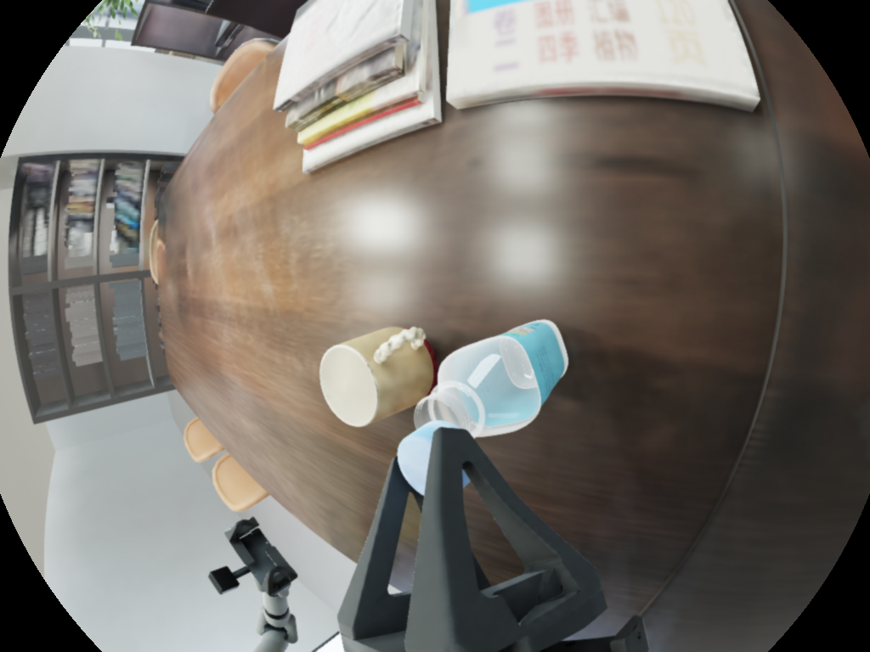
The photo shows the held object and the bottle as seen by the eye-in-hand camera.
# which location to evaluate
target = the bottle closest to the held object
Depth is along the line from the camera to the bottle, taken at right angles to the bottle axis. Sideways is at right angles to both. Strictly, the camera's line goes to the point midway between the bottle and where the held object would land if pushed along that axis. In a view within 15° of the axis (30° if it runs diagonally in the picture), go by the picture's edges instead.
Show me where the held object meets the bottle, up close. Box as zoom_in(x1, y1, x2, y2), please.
zoom_in(370, 350, 550, 530)
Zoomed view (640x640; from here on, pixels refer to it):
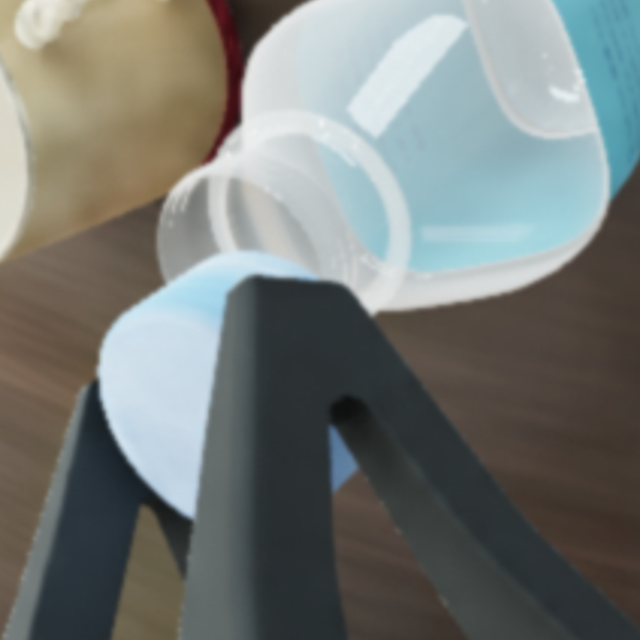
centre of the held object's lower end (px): (278, 365)
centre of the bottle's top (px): (239, 266)
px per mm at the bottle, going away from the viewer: 5.8
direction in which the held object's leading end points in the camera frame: [0.59, -0.18, 0.79]
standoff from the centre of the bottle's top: 9.2 mm
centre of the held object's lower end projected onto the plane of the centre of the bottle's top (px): (317, 332)
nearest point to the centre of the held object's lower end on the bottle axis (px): (197, 295)
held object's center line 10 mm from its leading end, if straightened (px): (231, 404)
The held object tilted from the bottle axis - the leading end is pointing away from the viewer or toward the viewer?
toward
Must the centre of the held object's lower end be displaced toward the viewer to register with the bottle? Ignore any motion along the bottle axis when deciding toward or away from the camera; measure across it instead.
no
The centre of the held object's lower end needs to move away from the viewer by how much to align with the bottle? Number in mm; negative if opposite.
3.5
